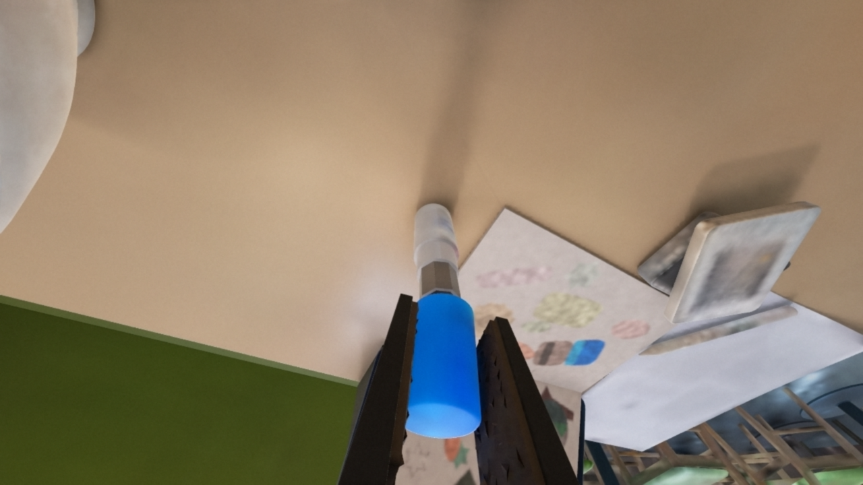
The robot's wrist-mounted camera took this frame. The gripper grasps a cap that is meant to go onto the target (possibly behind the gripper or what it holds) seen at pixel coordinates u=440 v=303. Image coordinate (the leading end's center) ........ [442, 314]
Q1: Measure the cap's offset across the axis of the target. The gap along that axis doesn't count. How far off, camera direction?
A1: 7.3 mm too close to the camera.
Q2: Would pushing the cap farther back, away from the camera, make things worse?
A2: No
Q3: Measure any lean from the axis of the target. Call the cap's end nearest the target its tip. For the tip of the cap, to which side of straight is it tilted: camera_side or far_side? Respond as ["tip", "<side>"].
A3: ["tip", "camera_side"]
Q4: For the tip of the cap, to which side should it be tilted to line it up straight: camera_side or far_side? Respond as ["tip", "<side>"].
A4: ["tip", "far_side"]
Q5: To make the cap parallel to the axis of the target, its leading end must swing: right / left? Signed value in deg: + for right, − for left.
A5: -6
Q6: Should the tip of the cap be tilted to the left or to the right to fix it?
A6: The tip should be tilted to the left.
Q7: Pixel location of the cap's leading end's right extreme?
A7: [473, 314]
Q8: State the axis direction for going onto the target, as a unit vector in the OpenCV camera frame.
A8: [-0.04, -0.54, 0.84]
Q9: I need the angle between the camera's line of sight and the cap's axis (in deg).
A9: 50 deg
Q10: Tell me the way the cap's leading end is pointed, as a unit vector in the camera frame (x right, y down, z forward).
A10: [0.07, -0.57, 0.82]
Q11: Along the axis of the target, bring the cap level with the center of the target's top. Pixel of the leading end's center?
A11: [440, 291]
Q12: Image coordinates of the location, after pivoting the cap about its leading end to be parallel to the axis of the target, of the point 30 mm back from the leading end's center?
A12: [449, 393]
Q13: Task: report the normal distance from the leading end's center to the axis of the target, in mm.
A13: 7.3 mm
